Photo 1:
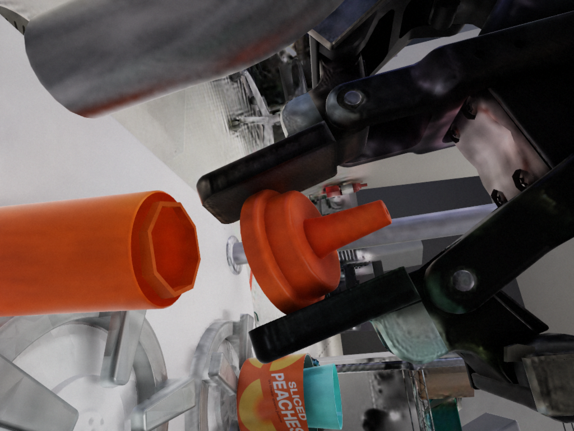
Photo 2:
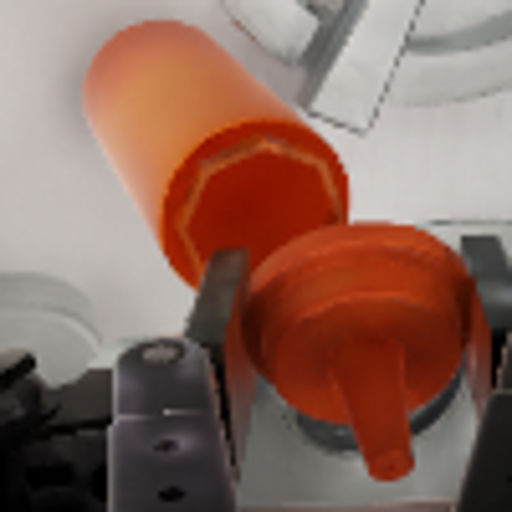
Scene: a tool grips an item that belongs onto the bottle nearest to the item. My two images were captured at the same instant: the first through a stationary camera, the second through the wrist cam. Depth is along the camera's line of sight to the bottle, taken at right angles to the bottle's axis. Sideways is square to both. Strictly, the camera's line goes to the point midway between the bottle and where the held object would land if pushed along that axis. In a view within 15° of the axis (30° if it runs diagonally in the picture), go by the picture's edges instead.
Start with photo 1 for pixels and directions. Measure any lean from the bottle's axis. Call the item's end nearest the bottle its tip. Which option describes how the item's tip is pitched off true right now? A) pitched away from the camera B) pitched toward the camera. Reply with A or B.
A

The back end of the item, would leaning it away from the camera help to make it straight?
Yes

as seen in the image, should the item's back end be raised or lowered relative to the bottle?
it should be lowered.

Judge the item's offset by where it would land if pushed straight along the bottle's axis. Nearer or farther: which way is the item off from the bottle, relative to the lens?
Nearer

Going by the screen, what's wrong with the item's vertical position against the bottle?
It's low

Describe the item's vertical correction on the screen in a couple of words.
Move it up

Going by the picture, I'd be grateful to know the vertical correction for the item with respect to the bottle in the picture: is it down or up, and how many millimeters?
Up, 6.1 mm
